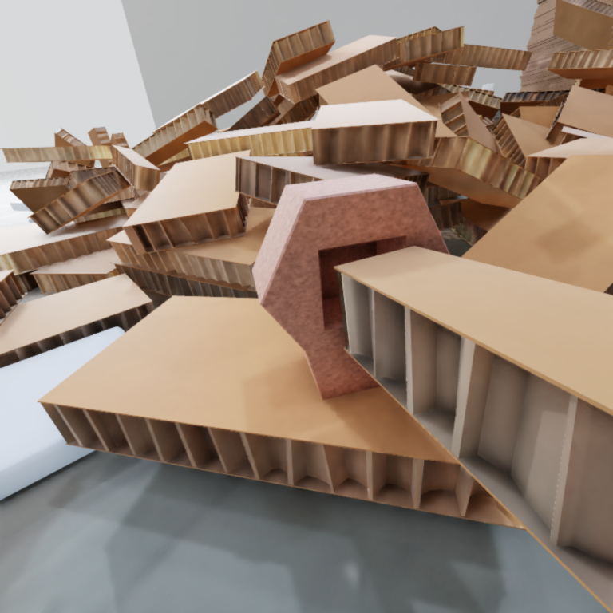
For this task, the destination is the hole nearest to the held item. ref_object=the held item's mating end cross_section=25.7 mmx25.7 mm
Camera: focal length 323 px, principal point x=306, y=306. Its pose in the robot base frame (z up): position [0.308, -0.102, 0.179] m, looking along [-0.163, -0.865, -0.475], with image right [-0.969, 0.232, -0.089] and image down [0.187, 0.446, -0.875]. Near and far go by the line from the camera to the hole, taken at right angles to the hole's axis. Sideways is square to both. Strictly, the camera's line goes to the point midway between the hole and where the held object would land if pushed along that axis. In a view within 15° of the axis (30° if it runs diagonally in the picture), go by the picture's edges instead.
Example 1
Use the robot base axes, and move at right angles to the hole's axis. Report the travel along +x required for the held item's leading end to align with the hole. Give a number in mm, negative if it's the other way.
2.5
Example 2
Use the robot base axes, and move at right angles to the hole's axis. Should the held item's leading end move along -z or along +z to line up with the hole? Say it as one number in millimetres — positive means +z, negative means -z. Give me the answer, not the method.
2.6
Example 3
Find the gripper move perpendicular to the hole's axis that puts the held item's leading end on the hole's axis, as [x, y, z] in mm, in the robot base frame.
[2.5, 0.0, 2.6]
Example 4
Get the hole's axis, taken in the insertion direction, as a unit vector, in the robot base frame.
[0.00, -1.00, 0.00]
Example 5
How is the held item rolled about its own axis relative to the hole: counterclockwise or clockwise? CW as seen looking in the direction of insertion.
counterclockwise
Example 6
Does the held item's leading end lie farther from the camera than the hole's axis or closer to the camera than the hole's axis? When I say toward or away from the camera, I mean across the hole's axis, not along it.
farther
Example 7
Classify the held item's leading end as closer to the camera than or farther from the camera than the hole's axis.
farther
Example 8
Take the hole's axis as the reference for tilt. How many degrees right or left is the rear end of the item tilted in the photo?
10° right.
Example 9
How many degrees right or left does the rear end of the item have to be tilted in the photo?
10° left.
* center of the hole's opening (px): x=363, y=285
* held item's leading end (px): x=378, y=298
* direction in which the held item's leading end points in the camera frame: [-0.34, -0.32, 0.88]
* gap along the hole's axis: 4.9 mm
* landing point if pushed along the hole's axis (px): x=371, y=291
